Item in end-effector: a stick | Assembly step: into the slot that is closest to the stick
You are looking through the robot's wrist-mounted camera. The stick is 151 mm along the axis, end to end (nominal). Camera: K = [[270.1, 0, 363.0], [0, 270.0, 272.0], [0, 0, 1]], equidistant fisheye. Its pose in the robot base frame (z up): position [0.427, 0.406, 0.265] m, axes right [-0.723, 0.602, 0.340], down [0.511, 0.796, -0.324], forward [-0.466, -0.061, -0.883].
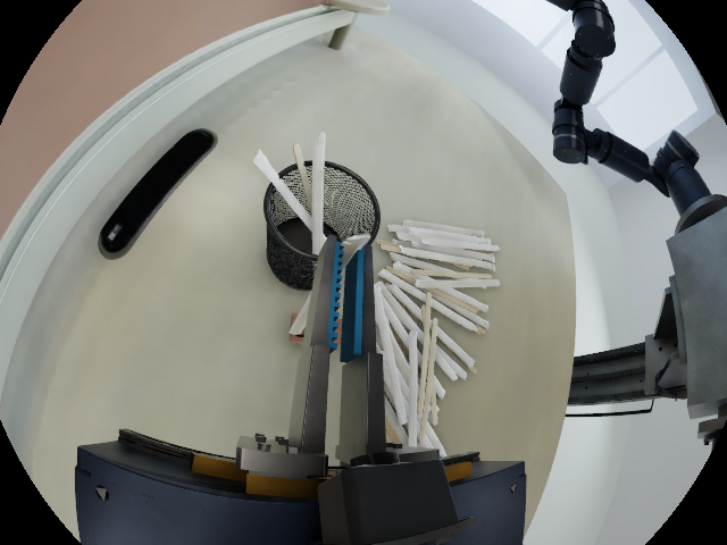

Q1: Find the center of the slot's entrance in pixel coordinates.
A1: [301, 335]

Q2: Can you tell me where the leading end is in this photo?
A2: [294, 333]

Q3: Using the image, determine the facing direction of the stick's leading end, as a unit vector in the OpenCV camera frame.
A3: [-0.39, 0.46, 0.80]

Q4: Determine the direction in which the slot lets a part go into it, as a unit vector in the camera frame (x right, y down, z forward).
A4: [-0.34, 0.32, 0.88]

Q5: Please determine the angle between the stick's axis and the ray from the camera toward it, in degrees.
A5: 18

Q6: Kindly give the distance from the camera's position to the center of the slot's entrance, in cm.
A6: 25.1 cm

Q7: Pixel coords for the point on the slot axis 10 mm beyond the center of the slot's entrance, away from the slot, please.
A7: [302, 334]

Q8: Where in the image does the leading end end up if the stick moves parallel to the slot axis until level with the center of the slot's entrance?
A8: [293, 334]

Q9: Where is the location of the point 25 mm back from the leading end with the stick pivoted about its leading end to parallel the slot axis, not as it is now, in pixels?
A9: [297, 329]

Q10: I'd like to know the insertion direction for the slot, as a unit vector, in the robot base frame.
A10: [0.00, 0.00, -1.00]

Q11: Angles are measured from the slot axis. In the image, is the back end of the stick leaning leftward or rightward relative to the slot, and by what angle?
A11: Rightward, 4°

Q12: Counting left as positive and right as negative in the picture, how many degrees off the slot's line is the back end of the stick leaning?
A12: -4°

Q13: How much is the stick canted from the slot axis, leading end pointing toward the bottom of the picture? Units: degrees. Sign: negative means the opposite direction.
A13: 9

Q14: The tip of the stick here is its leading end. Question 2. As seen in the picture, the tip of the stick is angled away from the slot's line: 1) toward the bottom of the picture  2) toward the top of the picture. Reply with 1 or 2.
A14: 1

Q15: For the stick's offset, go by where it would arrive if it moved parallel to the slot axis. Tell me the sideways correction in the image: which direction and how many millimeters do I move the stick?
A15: Right, 7.1 mm

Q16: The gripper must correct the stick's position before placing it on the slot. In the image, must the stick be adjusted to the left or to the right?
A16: To the right

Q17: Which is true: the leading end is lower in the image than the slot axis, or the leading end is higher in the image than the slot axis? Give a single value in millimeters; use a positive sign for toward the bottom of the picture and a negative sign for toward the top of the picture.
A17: -0.2

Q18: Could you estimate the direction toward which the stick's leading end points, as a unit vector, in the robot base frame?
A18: [0.15, 0.08, -0.99]
